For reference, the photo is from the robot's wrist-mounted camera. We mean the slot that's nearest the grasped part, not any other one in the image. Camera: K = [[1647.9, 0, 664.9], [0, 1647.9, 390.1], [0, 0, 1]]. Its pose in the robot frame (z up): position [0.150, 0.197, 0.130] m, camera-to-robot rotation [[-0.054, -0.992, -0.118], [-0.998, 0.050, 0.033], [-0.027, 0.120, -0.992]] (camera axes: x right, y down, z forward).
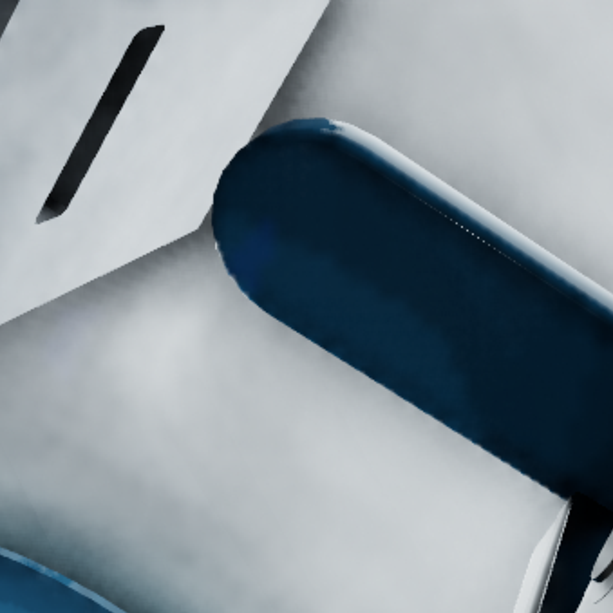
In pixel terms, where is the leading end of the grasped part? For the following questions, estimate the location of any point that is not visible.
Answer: (227, 167)

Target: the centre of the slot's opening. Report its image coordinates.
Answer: (99, 125)

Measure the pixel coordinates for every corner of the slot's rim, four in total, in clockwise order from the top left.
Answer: (137, 29), (168, 23), (64, 214), (31, 227)

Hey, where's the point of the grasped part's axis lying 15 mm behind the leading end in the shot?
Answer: (439, 304)

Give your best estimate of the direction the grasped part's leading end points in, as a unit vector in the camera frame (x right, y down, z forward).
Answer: [-0.83, -0.54, -0.13]

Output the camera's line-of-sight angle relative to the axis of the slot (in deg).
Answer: 72

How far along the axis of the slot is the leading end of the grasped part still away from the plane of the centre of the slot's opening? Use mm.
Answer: 6.9 mm

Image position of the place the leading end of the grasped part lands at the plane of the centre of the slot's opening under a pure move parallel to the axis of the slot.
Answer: (132, 100)

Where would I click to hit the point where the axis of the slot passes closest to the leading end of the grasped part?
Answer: (197, 193)

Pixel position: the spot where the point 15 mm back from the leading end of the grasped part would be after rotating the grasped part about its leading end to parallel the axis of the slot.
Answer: (433, 311)

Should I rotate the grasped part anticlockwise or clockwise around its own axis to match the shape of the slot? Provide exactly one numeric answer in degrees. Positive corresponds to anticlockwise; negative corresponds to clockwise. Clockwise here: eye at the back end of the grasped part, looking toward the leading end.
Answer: -5

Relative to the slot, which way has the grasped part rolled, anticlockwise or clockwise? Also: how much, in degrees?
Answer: 5 degrees anticlockwise

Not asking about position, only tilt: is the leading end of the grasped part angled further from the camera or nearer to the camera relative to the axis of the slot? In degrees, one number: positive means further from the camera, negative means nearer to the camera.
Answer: -5

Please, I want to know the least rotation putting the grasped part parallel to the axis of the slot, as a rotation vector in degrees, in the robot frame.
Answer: [-4, 3, -1]

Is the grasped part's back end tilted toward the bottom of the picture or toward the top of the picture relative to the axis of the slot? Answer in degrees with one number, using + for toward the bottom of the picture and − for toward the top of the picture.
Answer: -2

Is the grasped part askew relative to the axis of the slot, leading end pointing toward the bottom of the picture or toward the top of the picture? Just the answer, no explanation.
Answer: down

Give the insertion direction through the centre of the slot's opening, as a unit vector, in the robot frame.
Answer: [0.62, 0.79, 0.00]

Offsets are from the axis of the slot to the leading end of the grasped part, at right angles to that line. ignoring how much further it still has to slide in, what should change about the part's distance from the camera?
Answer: make it closer

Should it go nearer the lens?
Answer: Yes
